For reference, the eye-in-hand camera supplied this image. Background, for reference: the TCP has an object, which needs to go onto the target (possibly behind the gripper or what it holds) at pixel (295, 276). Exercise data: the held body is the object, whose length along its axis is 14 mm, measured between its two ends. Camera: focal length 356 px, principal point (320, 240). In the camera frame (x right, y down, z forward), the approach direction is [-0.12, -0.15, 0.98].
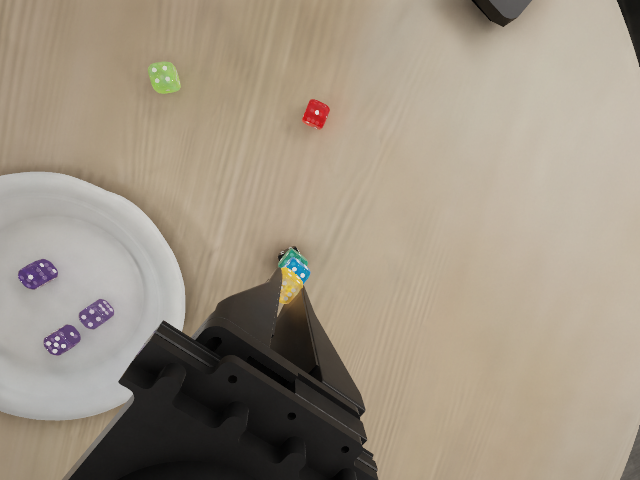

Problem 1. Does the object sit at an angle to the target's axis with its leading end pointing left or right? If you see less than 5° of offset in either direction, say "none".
none
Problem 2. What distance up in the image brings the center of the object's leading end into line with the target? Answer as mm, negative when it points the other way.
0
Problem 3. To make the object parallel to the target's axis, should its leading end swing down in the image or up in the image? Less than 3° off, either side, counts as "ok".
Down
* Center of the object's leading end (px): (285, 280)
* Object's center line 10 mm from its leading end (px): (285, 287)
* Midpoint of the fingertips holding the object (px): (285, 285)
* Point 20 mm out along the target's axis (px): (297, 286)
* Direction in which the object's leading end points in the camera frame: [-0.09, -0.27, 0.96]
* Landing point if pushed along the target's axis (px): (284, 276)
